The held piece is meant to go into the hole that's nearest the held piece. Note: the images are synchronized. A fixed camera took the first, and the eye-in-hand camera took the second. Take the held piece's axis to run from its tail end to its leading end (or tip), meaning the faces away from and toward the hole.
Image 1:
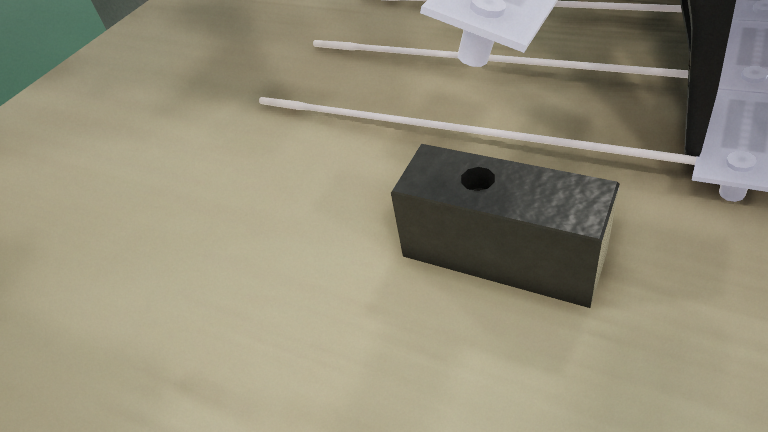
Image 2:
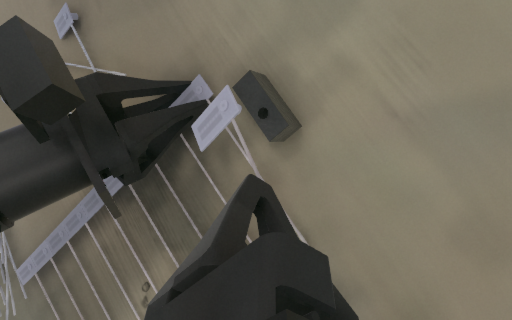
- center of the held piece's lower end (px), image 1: (472, 57)
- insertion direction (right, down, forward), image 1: [0.14, 0.68, 0.72]
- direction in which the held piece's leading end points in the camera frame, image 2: [0.67, 0.09, 0.73]
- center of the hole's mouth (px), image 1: (477, 178)
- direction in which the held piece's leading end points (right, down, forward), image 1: [-0.14, 0.67, 0.73]
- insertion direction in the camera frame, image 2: [0.47, -0.06, 0.88]
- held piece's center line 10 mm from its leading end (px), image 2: (225, 106)
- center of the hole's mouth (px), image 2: (263, 113)
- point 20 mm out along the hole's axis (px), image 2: (248, 111)
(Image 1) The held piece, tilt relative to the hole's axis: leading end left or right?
left
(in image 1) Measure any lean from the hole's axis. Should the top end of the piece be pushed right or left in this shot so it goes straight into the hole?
Left.
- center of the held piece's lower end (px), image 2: (238, 109)
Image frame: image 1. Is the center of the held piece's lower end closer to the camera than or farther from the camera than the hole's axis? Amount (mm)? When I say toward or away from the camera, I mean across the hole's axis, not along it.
closer, 0.3 mm
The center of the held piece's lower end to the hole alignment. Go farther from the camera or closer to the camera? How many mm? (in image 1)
farther, 0.3 mm
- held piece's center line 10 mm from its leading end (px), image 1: (485, 11)
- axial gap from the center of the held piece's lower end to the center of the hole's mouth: 33.2 mm
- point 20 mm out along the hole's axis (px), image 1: (474, 110)
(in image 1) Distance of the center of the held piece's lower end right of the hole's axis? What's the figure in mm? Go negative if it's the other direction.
0.0
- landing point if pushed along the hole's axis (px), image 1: (477, 179)
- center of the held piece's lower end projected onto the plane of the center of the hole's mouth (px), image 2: (263, 112)
